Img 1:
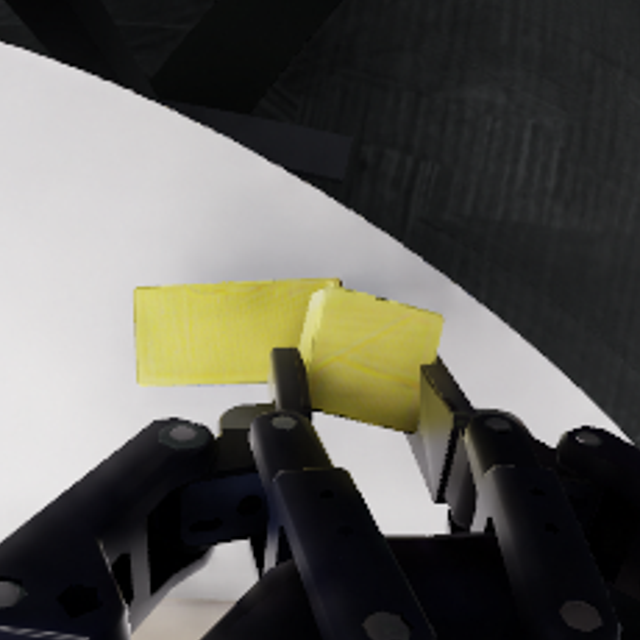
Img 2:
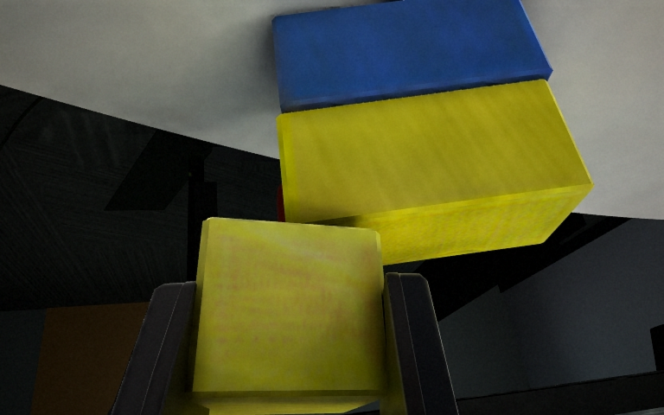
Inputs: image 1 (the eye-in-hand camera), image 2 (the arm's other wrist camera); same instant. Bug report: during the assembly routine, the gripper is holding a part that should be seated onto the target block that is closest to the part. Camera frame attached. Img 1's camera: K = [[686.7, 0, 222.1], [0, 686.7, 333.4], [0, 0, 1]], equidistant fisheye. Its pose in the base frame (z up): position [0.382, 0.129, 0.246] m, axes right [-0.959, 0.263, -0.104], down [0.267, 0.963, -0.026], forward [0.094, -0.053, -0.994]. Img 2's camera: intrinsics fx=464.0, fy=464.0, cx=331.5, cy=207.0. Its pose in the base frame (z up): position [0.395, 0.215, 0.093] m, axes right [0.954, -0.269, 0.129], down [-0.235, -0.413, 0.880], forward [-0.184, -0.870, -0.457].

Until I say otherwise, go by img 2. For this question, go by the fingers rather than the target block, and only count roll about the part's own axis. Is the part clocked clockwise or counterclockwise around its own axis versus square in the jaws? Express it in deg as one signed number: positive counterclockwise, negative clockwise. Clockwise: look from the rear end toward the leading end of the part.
-12
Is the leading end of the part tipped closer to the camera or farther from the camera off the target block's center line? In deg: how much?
2° farther
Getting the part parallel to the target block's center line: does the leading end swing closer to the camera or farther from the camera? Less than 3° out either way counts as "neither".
neither
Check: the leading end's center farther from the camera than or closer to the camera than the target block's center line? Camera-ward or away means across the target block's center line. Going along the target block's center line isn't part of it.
closer
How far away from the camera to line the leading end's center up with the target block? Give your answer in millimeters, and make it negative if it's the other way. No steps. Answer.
10.7
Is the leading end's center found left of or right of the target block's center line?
left
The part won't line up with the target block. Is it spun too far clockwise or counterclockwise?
It's spun 16° too far clockwise.
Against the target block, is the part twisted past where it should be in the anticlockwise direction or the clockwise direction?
clockwise
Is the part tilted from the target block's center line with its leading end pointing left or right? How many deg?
5° right
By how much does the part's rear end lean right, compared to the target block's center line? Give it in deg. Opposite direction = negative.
-5
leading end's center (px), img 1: [352, 357]
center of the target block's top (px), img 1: [238, 332]
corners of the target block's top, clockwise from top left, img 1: [131, 286], [342, 276], [347, 380], [135, 387]
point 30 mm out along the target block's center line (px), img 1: [227, 328]
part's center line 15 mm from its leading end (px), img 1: [362, 359]
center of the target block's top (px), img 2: [432, 237]
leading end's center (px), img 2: [283, 254]
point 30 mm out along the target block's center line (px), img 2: [469, 385]
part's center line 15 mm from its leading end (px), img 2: [282, 332]
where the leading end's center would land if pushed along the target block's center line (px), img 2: [282, 242]
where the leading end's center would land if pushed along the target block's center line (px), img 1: [351, 357]
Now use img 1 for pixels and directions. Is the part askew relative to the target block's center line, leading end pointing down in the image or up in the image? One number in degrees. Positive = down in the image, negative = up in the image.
-1
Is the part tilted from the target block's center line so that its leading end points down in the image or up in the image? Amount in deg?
1° up
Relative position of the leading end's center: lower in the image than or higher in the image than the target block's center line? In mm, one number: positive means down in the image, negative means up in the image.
7.1
